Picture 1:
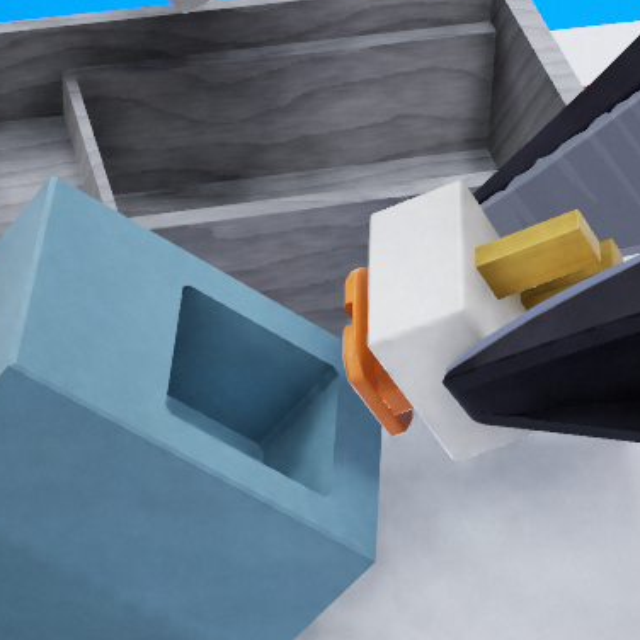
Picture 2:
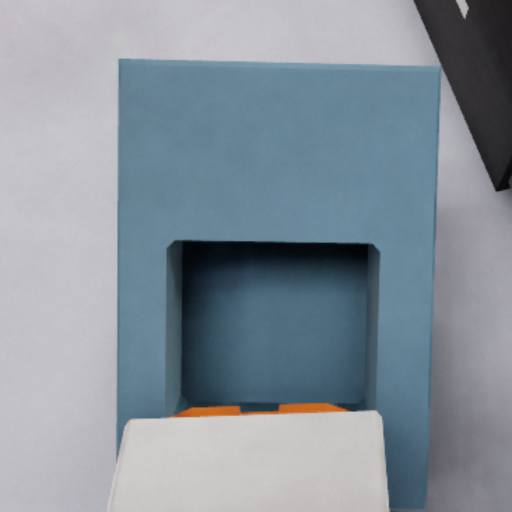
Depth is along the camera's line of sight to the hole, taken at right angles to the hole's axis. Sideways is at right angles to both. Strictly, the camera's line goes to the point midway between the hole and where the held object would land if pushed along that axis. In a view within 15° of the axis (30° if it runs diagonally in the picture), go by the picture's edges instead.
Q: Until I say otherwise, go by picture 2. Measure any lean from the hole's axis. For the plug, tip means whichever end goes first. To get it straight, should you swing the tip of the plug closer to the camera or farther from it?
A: farther
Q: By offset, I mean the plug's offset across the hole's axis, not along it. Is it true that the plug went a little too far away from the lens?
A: Yes
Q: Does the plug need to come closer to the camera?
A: Yes.
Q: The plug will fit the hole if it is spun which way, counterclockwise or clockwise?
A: clockwise
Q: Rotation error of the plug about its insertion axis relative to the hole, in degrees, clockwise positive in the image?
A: -4
